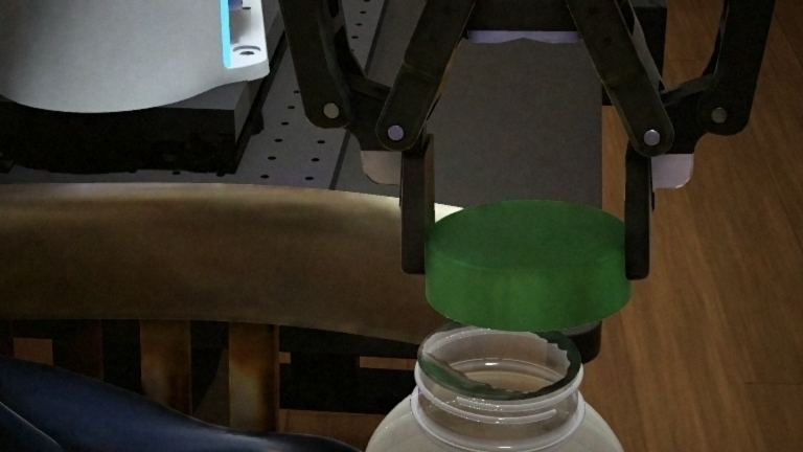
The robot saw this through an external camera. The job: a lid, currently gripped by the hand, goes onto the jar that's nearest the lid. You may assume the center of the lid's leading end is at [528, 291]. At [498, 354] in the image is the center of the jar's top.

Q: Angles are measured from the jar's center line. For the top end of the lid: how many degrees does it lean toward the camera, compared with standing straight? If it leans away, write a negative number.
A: -7°
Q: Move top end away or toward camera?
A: toward
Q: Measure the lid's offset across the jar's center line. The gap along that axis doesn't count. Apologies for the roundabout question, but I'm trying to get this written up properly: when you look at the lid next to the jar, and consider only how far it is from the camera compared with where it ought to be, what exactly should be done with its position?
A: Move it closer to the camera
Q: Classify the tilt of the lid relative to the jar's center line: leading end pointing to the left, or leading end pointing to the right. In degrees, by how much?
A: 3° right
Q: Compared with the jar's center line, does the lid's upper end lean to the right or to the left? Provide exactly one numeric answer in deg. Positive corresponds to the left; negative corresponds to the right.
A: 3
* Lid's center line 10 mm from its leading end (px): [528, 259]
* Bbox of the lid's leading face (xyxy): [426, 254, 632, 332]
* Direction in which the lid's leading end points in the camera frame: [0.04, 0.94, 0.34]
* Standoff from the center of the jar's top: 18.8 mm
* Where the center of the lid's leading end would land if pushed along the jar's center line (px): [526, 346]
